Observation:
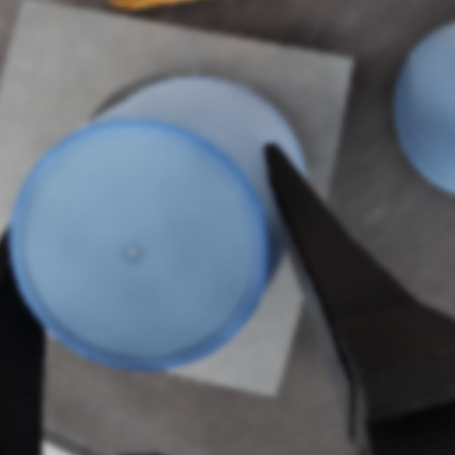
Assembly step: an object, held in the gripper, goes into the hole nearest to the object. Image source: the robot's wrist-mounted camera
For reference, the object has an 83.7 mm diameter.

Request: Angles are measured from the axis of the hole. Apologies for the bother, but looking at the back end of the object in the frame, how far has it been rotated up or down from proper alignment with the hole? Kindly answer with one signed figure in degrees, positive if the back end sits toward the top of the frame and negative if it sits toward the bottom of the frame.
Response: -5°

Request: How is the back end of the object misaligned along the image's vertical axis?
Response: Tilted down

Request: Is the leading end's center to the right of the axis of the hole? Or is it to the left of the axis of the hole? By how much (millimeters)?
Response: 8.2 mm right

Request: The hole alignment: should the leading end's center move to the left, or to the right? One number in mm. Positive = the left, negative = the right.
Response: 8.2
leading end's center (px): (194, 187)
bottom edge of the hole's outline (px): (175, 287)
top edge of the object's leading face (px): (191, 76)
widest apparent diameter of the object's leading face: 220 px
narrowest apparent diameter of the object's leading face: 215 px
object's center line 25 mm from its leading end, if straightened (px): (185, 189)
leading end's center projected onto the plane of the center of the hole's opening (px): (196, 186)
